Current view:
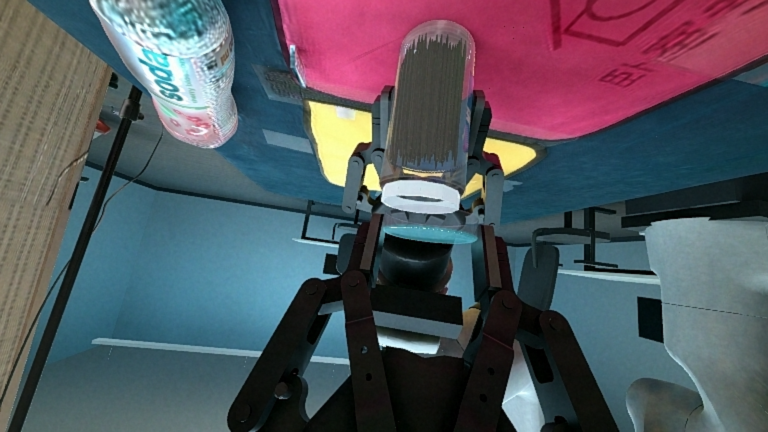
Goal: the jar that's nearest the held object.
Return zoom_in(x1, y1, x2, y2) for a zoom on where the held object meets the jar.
zoom_in(350, 130, 530, 310)
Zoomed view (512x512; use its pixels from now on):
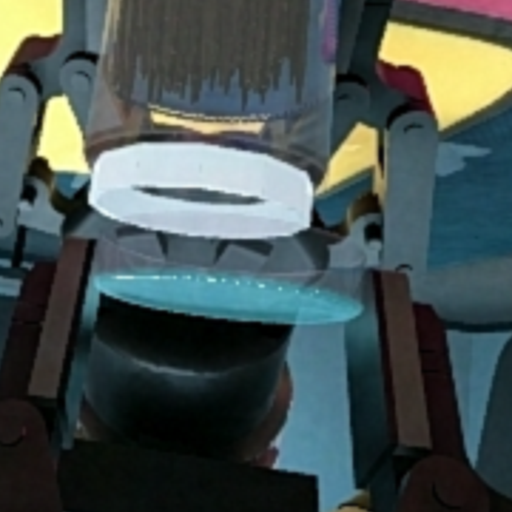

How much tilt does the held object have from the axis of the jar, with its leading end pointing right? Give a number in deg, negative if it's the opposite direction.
-1

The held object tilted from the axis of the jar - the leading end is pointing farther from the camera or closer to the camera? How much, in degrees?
farther, 1 degree

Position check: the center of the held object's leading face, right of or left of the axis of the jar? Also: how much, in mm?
right, 7.5 mm

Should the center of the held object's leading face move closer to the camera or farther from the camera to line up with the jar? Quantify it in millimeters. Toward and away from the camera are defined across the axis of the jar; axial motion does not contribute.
Can't tell exactly from this view: somewhere between 0.0 mm and 11.0 mm farther. I'd look again from closer, or from another side.
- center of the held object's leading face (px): (228, 246)
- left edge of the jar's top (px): (89, 204)
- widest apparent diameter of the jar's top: 220 px
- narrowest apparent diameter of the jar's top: 51 px
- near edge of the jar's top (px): (196, 185)
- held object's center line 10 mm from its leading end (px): (223, 293)
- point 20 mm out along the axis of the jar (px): (186, 305)
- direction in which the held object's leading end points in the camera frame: [0.13, -0.97, 0.20]
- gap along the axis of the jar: 7.1 mm
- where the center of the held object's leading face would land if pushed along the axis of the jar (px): (231, 213)
